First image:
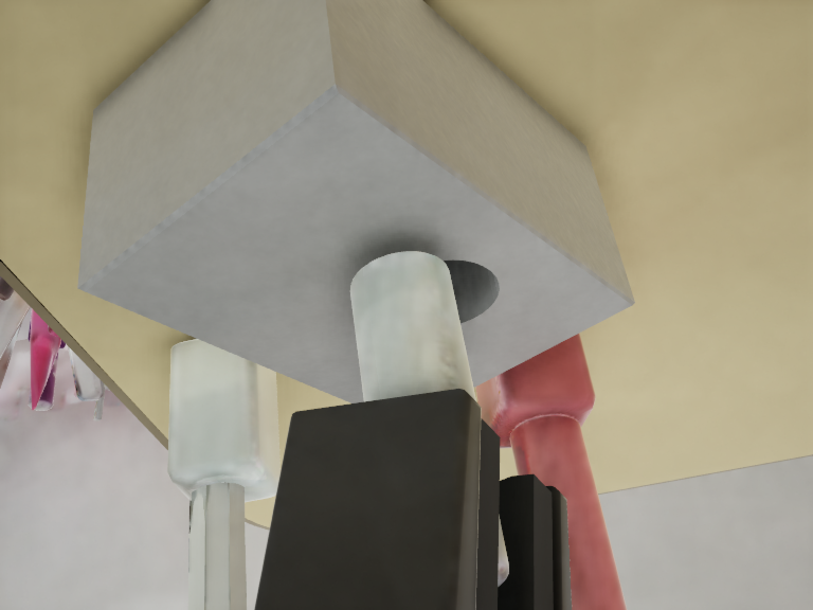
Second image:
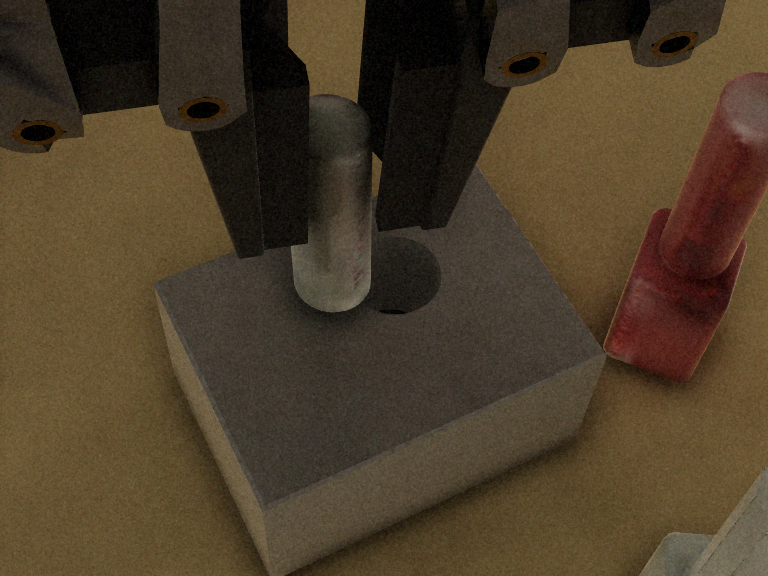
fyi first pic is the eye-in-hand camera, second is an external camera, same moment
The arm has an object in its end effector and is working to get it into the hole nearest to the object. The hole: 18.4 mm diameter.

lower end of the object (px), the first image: [398, 275]
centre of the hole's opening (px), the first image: [442, 295]
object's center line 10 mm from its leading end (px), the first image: [409, 331]
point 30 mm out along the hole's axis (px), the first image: [473, 467]
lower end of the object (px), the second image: [332, 284]
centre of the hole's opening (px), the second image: [395, 274]
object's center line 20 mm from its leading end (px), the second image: [332, 222]
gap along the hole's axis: 3 mm
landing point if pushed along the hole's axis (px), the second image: [332, 292]
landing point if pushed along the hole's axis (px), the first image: [396, 259]

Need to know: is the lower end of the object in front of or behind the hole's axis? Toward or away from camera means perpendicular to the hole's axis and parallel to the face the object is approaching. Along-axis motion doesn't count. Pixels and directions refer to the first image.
in front

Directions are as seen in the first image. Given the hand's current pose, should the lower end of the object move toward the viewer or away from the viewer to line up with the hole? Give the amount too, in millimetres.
12 mm away

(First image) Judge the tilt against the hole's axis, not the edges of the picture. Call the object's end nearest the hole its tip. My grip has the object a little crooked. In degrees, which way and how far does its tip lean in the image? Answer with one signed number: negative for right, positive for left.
2°

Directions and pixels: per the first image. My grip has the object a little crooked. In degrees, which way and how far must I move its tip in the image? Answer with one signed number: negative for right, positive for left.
-2°

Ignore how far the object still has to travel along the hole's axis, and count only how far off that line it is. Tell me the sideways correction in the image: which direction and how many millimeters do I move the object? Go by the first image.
Right, 6 mm

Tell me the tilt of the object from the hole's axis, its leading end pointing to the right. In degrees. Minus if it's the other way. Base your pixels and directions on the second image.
0
